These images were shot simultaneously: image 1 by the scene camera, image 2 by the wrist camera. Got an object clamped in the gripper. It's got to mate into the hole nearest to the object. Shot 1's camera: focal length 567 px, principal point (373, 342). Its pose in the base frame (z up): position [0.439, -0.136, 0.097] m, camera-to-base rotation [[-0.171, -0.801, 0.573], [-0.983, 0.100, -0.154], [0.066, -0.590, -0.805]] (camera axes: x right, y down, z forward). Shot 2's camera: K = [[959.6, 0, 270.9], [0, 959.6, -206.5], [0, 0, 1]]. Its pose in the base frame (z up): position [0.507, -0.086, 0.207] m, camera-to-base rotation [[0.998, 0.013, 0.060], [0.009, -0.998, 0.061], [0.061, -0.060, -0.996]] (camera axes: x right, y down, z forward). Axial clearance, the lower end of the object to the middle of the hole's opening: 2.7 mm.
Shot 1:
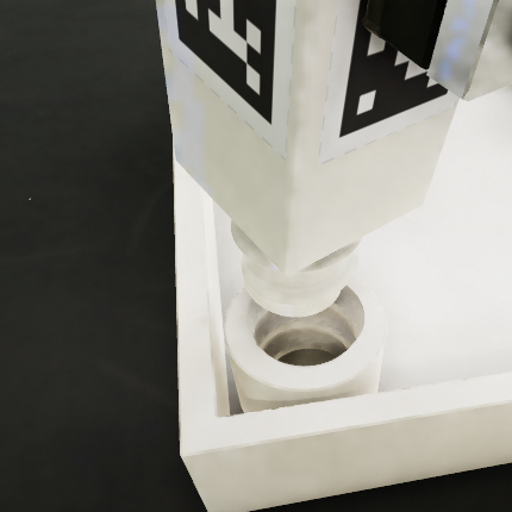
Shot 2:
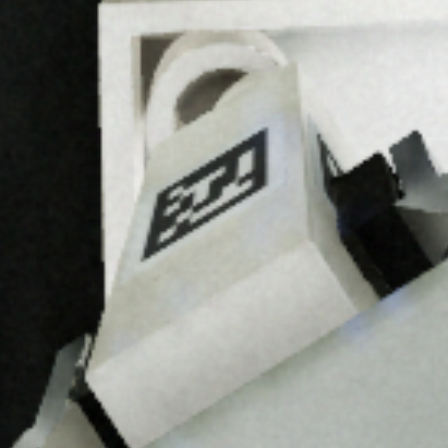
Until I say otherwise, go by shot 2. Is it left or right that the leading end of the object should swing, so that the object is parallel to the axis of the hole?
Left
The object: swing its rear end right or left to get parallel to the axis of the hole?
Right
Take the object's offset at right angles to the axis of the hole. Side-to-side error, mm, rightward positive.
7.9 mm
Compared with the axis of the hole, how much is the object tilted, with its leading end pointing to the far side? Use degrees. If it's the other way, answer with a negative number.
-6
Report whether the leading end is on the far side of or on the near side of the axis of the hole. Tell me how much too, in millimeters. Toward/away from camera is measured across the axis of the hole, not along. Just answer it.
Near side, 0.8 mm
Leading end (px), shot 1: (293, 280)
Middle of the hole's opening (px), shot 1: (306, 316)
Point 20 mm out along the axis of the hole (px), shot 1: (303, 244)
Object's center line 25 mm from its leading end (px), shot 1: (302, 186)
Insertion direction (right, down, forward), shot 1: [-0.07, 0.59, 0.80]
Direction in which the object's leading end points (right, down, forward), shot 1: [-0.18, 0.55, 0.82]
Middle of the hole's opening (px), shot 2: (230, 123)
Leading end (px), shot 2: (268, 117)
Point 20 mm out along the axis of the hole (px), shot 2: (232, 154)
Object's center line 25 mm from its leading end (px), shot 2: (268, 172)
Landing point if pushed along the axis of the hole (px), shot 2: (267, 114)
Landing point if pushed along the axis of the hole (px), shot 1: (293, 289)
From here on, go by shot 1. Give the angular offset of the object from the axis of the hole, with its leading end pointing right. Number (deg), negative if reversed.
-6
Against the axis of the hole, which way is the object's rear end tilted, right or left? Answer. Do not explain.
Right
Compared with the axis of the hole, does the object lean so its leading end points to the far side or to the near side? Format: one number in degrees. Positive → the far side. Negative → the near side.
3
